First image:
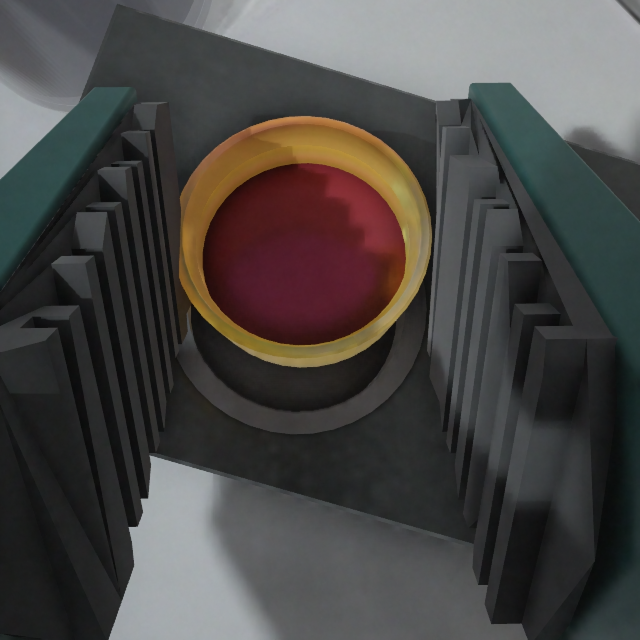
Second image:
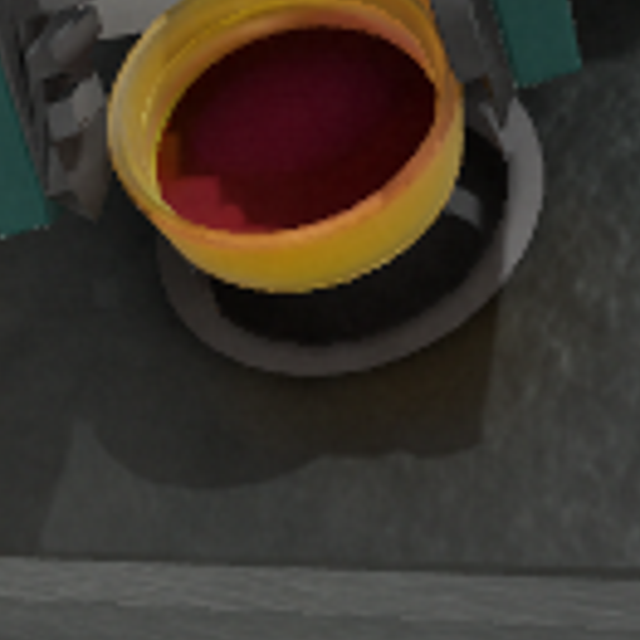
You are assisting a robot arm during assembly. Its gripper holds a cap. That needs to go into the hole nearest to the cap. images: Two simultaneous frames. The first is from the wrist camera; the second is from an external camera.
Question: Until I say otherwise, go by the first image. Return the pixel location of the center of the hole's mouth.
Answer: (297, 302)

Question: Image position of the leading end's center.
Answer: (304, 264)

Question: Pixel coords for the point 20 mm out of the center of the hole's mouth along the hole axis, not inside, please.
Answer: (310, 258)

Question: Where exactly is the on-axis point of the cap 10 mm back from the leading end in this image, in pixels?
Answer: (301, 231)

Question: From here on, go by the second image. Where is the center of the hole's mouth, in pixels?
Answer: (337, 202)

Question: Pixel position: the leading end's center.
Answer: (302, 162)

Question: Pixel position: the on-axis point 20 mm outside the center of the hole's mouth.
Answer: (257, 68)

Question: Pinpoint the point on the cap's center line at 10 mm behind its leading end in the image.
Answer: (274, 94)

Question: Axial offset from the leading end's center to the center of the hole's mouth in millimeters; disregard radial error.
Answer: 10 mm

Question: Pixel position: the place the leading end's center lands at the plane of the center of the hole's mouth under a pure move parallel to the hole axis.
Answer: (340, 223)

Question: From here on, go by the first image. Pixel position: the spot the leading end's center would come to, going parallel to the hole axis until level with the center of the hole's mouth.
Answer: (299, 285)

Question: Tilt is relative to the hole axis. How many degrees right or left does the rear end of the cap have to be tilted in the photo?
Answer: 6° right.

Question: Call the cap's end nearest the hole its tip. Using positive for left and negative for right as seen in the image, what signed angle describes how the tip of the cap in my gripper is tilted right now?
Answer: -6°

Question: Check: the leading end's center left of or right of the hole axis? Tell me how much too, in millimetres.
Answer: 0 mm

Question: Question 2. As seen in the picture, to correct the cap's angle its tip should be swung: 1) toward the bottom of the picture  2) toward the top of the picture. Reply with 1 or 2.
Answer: 2

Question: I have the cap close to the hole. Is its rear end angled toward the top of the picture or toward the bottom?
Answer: Top

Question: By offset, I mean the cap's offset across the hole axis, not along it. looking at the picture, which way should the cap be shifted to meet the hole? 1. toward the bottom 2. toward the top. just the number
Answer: 1

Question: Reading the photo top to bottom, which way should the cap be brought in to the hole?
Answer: Toward the bottom

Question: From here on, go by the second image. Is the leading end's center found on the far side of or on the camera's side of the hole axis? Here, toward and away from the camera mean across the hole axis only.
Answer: Camera's side

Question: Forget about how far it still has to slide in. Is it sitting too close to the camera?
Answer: Yes
